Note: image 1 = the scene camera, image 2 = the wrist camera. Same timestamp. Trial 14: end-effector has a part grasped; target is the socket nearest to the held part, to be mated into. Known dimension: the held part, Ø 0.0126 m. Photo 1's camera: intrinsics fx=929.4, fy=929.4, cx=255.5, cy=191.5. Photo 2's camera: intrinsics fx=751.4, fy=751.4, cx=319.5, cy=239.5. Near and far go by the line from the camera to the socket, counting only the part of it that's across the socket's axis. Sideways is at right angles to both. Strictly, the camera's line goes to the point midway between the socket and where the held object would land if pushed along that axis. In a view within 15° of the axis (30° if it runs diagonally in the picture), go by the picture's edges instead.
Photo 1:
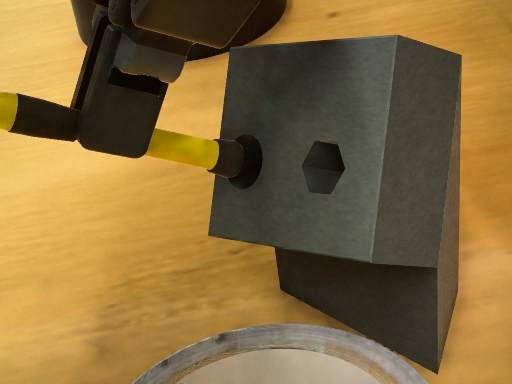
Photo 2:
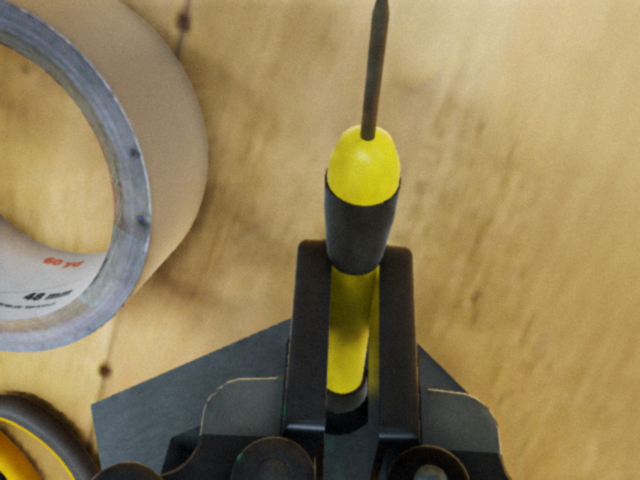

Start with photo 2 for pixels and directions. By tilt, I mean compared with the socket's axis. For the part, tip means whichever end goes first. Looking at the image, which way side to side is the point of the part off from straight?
Left
